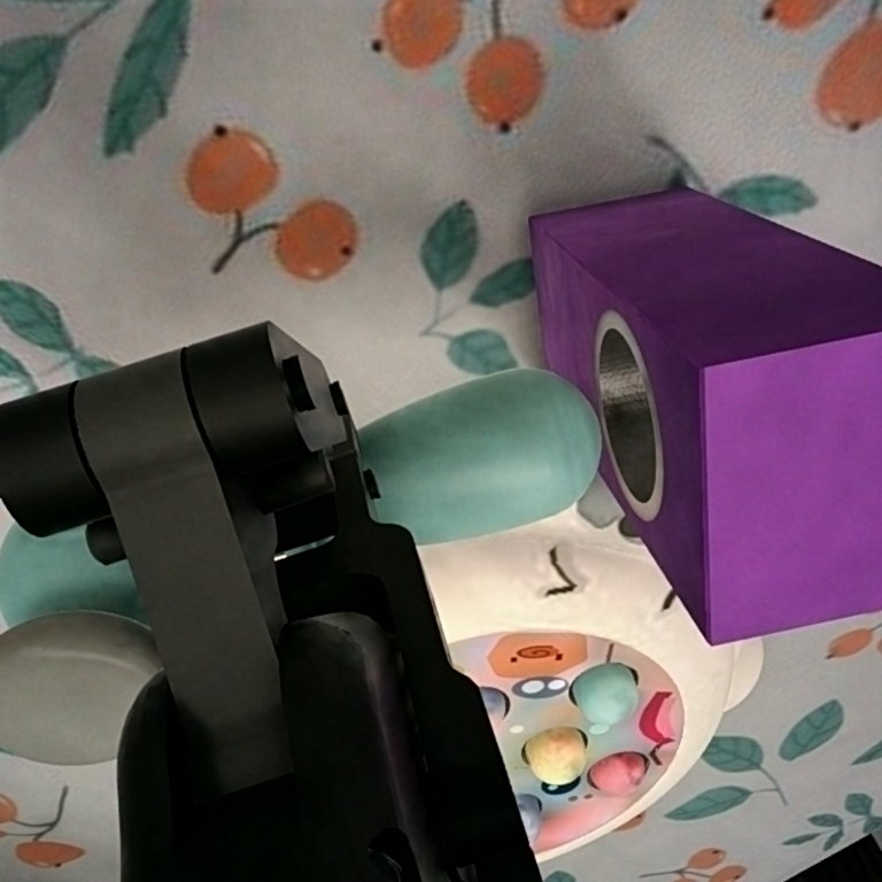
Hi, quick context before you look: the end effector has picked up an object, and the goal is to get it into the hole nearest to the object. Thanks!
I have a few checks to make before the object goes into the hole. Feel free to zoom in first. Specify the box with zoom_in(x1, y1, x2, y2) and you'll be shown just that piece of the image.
zoom_in(320, 270, 740, 690)
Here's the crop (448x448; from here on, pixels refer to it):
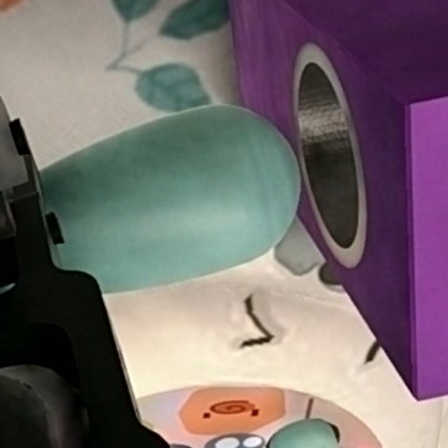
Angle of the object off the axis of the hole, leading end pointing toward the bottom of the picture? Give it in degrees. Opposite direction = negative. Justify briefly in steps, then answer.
Leading end at (295, 163)
30 mm back along its center line: (152, 206)
If it were straight, that would be at (149, 192)
The difference has a component of 13.7 px toward the bottom of the picture
At about 5.0 px/mm, that's 13.7 / 5.0 = 2.7 mm
Its tail end leans asin(2.7 / 30) = 5° that way, so its leading end points toward the top of the picture
So: -5
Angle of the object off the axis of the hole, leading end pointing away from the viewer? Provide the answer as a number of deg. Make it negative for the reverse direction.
0
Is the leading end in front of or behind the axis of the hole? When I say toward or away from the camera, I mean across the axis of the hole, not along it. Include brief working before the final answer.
Leading end at (295, 163), hole at (326, 156)
Gap along the axis ≈ 6.9 mm
Pushed straight in, it lands at (328, 156)
Its miss has a component of 2.7 px toward the viewer
Scale that way ≈ 1.3 px/mm
Offset = 2.7 / 1.3 = 2.1 mm
So: in front
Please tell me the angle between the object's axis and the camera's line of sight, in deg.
78 deg
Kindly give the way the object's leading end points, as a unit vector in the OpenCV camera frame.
[0.96, -0.29, 0.04]
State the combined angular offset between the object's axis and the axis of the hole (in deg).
5 deg
